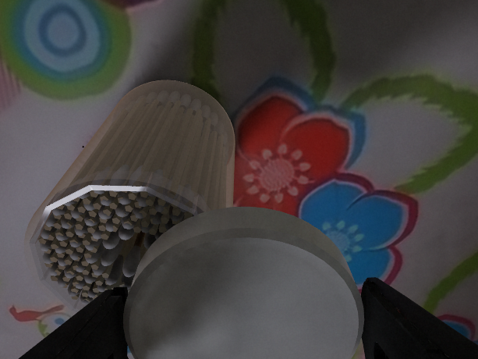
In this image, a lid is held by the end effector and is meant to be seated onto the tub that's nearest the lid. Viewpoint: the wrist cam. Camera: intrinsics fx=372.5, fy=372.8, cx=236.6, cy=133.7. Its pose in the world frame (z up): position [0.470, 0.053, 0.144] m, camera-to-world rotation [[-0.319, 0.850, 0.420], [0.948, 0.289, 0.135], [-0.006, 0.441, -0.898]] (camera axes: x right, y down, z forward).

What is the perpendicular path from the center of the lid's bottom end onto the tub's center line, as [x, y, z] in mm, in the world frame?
[4.9, -30.0, 0.0]

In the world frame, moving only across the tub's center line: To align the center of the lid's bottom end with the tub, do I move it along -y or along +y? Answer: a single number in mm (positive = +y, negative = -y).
-30.0

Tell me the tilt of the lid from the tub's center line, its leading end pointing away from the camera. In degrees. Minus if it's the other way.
5.3

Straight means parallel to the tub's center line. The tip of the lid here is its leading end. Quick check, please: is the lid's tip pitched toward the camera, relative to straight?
No

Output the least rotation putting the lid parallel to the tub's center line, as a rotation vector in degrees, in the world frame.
[0, 5, 0]

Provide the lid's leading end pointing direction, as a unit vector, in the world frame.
[0.09, 0.01, -1.00]

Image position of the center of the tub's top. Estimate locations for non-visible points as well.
(128, 265)

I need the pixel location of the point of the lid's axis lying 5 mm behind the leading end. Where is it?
(244, 318)

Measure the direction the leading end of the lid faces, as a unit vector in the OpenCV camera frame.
[-0.02, -0.36, 0.93]

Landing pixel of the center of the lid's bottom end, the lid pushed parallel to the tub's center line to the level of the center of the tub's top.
(243, 279)
